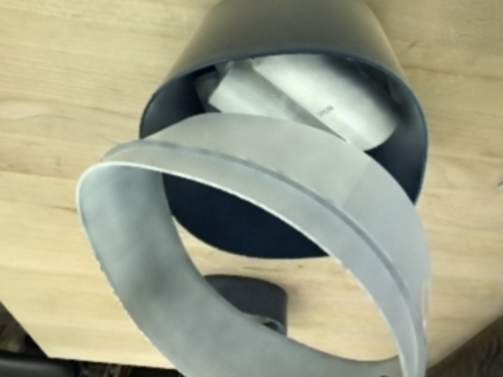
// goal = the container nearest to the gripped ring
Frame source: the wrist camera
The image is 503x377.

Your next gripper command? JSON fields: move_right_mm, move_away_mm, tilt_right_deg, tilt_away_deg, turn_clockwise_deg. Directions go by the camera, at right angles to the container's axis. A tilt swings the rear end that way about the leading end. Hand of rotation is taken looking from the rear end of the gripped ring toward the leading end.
{"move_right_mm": 2.1, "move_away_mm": -8.5, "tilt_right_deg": 27, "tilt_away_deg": 7, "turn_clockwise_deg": 0}
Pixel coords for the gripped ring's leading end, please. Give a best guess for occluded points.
(275, 249)
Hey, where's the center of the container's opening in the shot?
(285, 181)
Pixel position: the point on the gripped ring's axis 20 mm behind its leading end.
(250, 283)
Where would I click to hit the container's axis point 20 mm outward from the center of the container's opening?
(283, 212)
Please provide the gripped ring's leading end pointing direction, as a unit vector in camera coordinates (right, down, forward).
[0.48, -0.48, 0.73]
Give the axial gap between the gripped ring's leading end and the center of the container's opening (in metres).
0.0337
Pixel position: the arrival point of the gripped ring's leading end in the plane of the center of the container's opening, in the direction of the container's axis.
(280, 193)
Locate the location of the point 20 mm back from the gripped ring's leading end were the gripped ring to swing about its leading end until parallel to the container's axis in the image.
(272, 292)
